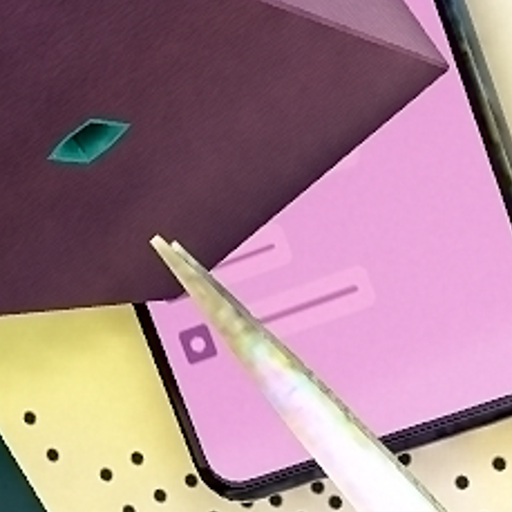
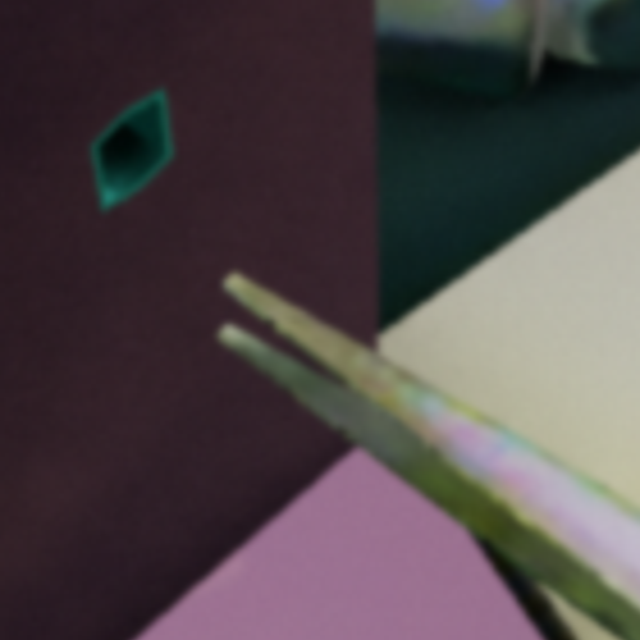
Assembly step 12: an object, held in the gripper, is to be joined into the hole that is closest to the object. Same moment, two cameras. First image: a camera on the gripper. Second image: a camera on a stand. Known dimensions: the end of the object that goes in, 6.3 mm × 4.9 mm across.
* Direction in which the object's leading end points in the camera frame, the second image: [-0.74, -0.54, 0.39]
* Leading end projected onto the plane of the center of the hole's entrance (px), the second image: (114, 217)
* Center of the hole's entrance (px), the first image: (89, 141)

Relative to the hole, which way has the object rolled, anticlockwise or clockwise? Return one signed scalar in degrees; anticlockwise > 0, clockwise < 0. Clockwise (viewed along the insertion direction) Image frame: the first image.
-12.5

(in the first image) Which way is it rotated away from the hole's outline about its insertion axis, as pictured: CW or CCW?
CW
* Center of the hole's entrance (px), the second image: (132, 150)
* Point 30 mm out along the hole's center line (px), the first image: (240, 346)

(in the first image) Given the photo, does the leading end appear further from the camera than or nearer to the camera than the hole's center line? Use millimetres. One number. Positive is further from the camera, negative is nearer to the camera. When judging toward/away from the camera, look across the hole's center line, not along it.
6

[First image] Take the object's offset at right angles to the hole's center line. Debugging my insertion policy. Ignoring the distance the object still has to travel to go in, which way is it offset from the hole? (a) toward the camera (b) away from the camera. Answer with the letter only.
b
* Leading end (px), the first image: (163, 240)

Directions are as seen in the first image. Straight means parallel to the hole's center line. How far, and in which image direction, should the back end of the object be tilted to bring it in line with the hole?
4.9° to the left

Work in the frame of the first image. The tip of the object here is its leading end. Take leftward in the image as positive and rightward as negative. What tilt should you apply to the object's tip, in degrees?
-4.9°
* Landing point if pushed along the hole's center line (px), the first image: (102, 158)
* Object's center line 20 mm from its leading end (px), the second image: (432, 442)
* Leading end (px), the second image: (225, 304)
